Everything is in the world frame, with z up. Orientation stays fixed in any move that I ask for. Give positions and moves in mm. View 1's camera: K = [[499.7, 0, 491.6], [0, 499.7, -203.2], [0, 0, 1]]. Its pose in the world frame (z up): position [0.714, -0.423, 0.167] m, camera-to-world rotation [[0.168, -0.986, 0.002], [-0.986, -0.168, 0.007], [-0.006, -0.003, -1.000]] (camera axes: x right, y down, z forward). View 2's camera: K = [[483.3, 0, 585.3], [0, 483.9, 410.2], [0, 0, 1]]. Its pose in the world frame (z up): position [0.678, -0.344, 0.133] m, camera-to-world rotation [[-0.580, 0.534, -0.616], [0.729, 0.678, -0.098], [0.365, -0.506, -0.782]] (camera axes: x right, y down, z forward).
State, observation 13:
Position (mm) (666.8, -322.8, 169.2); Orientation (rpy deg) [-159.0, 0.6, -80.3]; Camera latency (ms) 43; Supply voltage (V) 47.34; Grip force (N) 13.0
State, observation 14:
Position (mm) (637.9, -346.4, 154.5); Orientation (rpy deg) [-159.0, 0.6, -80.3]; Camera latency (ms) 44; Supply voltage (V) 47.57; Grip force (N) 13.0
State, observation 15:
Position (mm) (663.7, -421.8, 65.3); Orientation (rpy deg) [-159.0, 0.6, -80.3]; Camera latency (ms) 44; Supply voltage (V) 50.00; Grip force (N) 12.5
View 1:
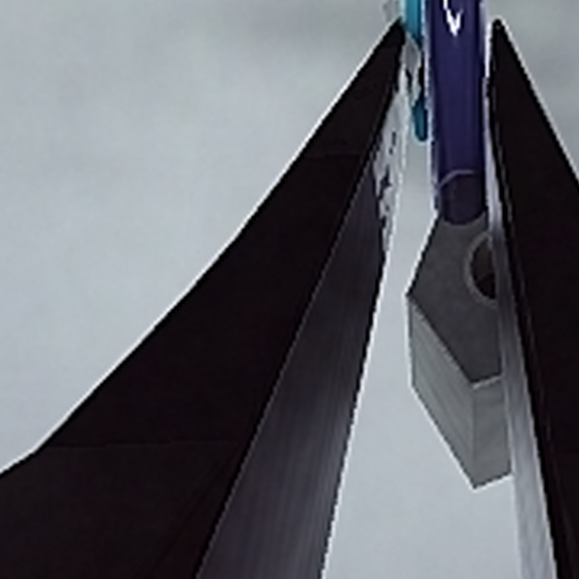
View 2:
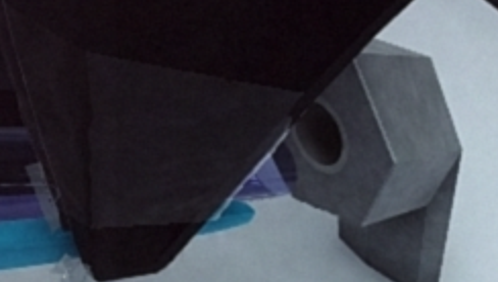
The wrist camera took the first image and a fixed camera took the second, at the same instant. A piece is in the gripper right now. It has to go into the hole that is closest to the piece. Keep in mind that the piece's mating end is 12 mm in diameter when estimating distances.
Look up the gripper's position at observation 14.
(637.9, -346.4, 154.5)
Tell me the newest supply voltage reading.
50.00 V
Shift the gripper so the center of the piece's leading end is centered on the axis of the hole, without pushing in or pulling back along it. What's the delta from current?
(1.6, -7.7, -0.6)
